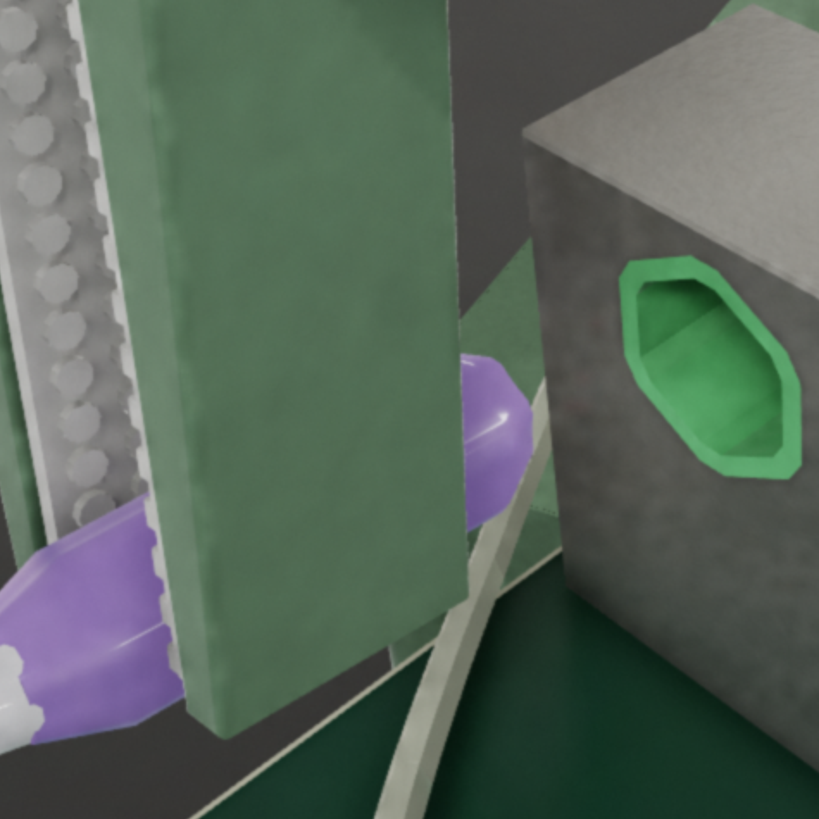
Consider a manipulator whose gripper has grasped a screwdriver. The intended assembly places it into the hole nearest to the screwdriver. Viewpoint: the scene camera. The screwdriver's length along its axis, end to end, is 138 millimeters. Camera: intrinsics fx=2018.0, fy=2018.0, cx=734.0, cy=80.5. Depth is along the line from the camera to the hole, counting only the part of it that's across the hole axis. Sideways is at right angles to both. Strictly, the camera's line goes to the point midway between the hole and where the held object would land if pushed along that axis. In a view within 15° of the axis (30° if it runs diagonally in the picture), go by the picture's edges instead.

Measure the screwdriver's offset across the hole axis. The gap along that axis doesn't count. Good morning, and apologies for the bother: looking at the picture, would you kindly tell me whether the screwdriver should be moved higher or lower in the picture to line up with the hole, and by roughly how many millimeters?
Lower, by 8 mm

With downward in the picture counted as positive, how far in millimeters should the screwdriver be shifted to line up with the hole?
+8 mm

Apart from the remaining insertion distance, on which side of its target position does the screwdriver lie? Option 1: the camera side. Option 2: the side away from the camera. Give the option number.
1

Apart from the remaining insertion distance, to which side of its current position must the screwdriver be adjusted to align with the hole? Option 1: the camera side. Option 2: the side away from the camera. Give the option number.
2

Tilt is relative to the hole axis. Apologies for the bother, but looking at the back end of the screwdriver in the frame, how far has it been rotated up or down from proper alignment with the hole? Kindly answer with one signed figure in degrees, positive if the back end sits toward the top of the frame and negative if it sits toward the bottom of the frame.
+3.3°

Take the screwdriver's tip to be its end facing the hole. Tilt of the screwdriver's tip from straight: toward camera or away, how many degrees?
Away, 3.7°
